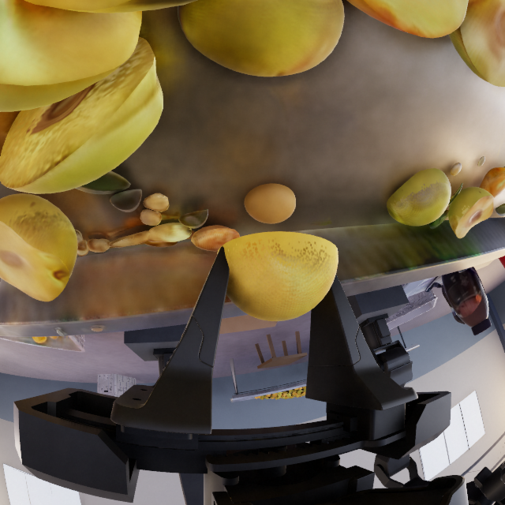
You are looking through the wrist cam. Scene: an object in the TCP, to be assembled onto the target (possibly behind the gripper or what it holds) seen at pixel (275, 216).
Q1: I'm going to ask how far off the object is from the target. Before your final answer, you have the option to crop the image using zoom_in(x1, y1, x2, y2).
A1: zoom_in(190, 180, 370, 360)
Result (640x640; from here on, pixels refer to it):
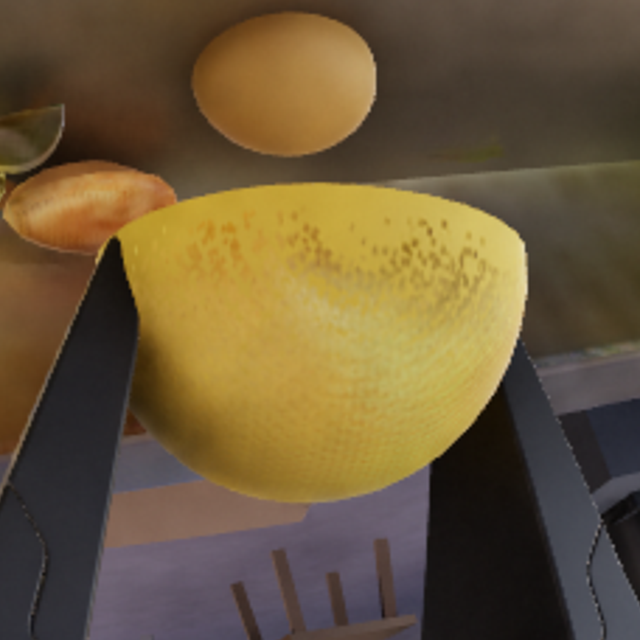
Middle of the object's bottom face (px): x=312, y=279
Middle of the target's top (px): x=302, y=128
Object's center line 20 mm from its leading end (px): x=308, y=424
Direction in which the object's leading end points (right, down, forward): [0.06, -0.93, 0.36]
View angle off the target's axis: 49°
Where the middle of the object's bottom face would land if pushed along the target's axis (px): x=263, y=112
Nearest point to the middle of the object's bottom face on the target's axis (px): x=355, y=292
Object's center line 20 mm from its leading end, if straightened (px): x=349, y=410

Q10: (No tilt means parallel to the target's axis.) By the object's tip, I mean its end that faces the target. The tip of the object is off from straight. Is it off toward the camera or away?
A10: toward

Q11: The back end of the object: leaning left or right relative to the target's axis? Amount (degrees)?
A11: 17° left

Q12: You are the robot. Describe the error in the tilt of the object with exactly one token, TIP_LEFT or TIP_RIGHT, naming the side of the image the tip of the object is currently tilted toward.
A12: TIP_RIGHT

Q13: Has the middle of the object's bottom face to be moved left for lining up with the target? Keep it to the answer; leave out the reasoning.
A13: No

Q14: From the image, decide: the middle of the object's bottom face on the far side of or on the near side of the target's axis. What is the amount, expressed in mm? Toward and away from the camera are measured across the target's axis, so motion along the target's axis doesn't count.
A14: 6.7 mm to the near side

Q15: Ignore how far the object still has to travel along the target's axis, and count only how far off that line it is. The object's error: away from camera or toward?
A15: Toward the camera.
